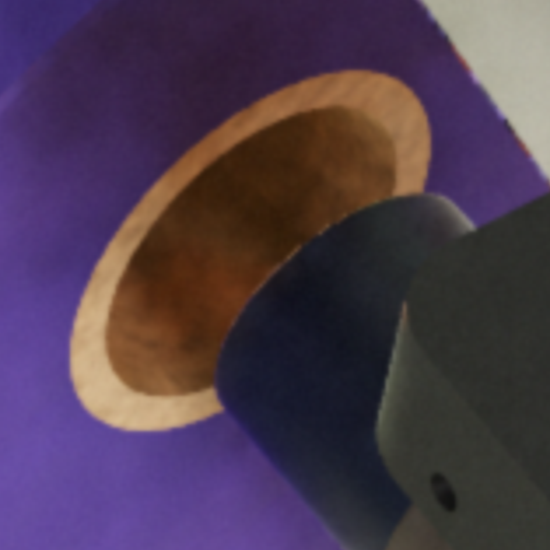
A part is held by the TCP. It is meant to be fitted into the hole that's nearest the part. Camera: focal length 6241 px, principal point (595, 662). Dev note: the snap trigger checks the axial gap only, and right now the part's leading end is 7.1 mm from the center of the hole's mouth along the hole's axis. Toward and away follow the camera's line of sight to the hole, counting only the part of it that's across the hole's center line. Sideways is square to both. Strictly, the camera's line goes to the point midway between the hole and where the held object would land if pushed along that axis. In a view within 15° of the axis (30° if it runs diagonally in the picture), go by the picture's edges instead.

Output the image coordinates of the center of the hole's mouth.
(252, 253)
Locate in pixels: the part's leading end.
(337, 304)
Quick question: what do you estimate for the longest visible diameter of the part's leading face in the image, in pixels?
307
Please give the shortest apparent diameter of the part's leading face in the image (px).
137
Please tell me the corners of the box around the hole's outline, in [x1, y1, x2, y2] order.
[105, 106, 396, 396]
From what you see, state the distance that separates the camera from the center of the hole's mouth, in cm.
48.9 cm
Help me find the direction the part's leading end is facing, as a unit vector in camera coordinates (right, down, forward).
[-0.60, -0.70, 0.38]
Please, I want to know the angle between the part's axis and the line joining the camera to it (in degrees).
64
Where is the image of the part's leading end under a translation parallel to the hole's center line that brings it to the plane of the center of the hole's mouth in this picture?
(281, 248)
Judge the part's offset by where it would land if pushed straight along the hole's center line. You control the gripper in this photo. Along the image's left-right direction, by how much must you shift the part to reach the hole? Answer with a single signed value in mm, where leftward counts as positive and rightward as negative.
+1.9 mm
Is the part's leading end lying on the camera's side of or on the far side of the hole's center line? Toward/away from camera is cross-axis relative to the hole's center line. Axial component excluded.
Far side
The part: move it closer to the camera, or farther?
Closer
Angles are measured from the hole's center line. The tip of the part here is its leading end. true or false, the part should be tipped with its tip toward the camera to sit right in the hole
false
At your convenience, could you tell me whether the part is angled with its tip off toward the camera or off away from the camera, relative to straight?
Toward
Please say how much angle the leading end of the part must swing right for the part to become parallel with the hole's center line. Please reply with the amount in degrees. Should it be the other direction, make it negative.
-4
